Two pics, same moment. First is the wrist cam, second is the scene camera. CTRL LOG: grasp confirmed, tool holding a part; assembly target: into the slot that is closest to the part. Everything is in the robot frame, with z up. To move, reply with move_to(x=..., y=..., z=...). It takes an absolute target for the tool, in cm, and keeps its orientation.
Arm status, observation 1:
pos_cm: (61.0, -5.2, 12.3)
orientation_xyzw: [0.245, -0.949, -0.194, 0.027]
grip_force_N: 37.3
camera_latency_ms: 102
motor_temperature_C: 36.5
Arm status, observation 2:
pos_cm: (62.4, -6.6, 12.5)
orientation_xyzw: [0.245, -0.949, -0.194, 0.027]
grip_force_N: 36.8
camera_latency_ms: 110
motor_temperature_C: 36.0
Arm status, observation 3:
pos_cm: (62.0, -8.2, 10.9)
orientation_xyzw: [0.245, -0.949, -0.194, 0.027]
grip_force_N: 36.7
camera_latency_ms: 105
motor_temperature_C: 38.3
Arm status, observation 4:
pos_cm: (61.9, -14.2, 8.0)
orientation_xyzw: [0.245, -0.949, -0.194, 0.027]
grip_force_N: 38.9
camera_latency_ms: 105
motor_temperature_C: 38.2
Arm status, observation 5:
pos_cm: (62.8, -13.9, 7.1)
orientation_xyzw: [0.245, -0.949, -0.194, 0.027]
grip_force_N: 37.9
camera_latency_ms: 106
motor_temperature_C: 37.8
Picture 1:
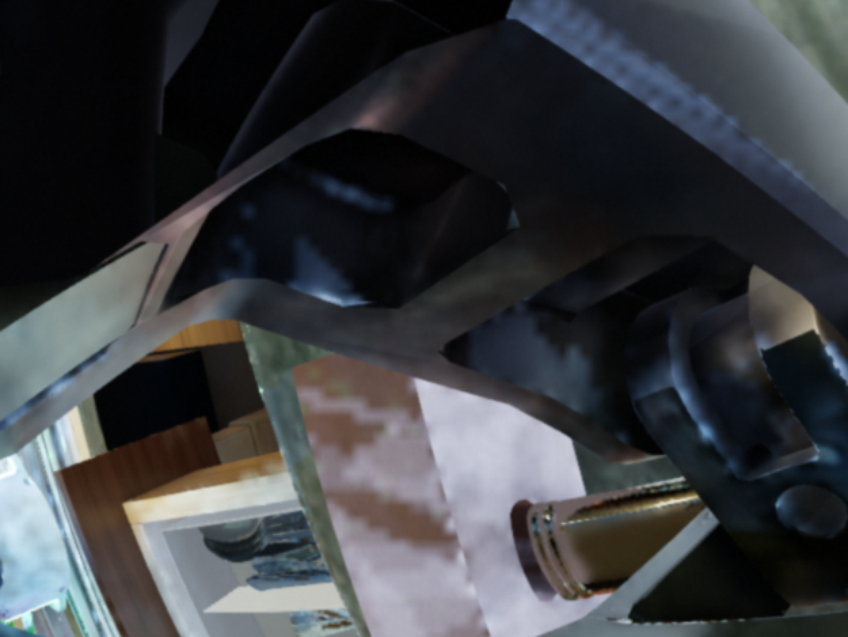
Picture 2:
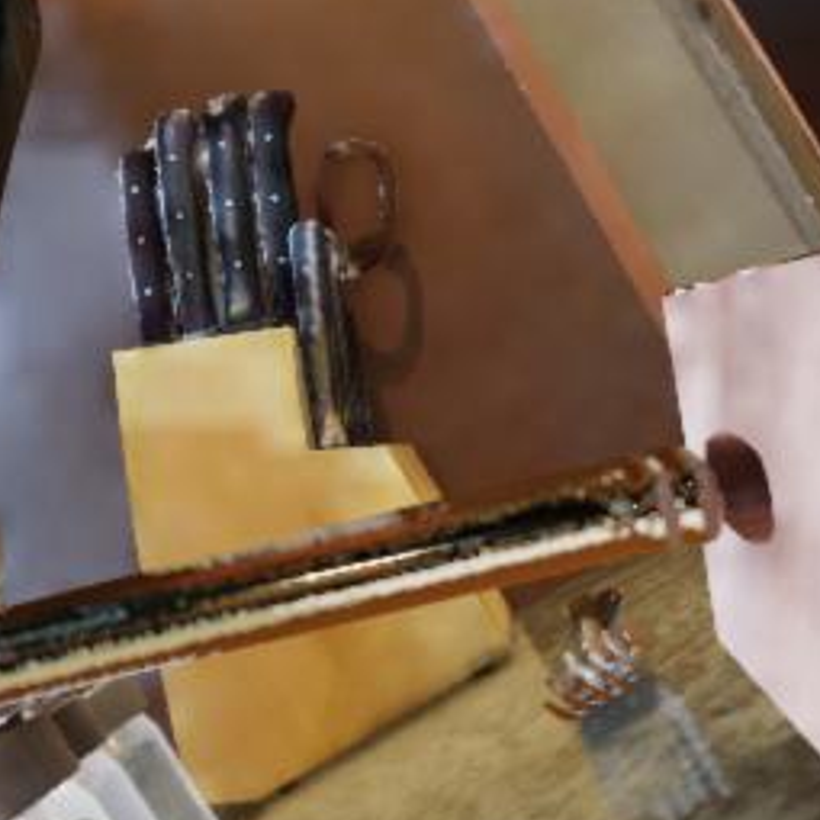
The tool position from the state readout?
(62.8, -13.9, 7.1)
